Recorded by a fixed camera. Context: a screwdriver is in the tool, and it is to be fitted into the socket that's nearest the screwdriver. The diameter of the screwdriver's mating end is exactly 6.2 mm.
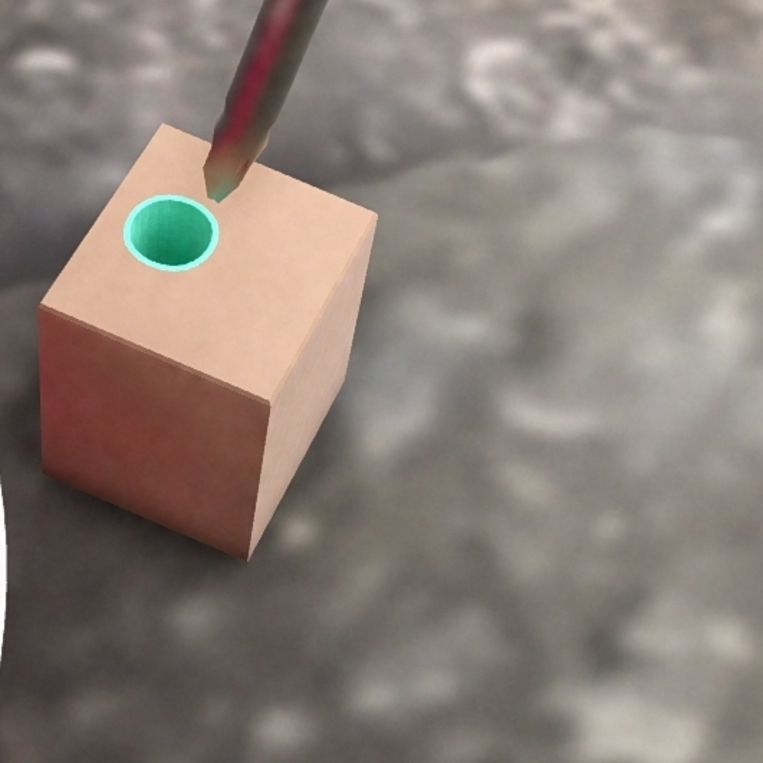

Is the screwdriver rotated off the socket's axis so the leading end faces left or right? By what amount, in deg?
Left, 10 degrees
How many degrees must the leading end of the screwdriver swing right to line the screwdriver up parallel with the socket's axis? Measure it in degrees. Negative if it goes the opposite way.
10
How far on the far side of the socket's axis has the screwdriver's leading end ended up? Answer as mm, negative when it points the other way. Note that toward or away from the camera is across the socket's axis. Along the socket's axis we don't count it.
-1.5
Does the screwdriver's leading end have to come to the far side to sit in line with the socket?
Yes
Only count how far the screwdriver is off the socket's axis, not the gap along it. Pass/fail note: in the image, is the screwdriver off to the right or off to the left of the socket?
Off to the right
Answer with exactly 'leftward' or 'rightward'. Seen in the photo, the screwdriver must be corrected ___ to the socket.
leftward
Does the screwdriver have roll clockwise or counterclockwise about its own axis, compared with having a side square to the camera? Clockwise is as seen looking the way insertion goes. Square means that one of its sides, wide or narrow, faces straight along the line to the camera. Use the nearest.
Clockwise
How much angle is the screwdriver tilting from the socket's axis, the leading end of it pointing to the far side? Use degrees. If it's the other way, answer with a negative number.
0
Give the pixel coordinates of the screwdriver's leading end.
(214, 199)
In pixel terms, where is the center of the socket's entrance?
(171, 232)
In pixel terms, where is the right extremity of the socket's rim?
(213, 235)
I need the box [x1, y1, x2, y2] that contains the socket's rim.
[129, 199, 212, 265]
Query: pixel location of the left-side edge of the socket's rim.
(129, 229)
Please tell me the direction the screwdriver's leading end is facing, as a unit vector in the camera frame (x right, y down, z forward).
[-0.38, 0.56, 0.74]
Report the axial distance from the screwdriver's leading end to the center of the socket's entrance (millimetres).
9.4 mm
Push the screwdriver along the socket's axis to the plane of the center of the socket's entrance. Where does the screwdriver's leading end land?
(210, 245)
